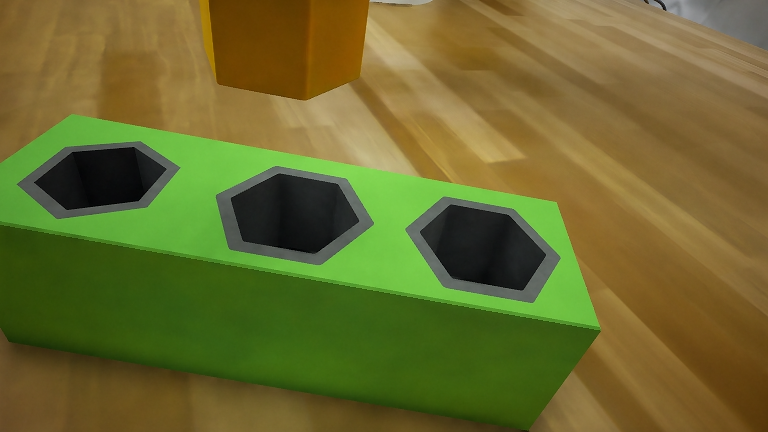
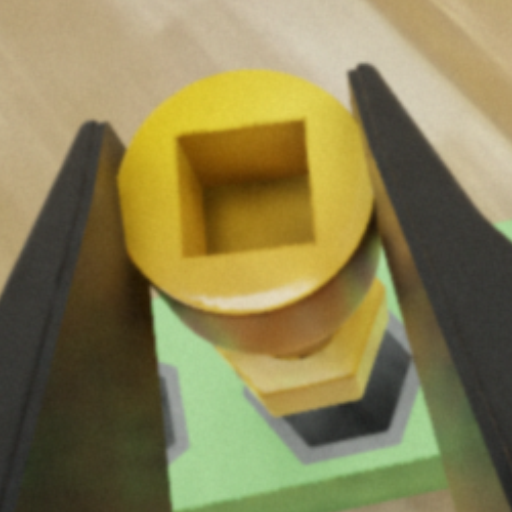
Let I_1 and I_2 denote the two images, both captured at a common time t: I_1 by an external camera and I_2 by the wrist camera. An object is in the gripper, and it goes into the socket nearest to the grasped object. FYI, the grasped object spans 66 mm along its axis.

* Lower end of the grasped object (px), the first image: (282, 64)
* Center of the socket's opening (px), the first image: (295, 209)
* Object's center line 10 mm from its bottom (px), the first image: (283, 7)
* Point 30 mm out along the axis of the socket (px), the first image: (299, 90)
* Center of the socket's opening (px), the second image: (335, 373)
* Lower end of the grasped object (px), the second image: (303, 336)
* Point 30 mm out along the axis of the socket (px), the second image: (321, 329)
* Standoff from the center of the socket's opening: 35.5 mm
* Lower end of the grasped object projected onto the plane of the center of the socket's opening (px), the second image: (324, 387)
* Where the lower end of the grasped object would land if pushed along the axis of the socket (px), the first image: (280, 213)

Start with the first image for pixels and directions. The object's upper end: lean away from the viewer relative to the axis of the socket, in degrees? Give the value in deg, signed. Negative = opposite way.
-2

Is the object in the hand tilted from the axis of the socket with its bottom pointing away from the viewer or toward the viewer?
Away

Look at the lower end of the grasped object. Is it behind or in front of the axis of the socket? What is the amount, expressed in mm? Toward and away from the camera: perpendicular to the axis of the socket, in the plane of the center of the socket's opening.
In front, 1.6 mm

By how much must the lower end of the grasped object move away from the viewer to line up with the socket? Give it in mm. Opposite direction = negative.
1.6
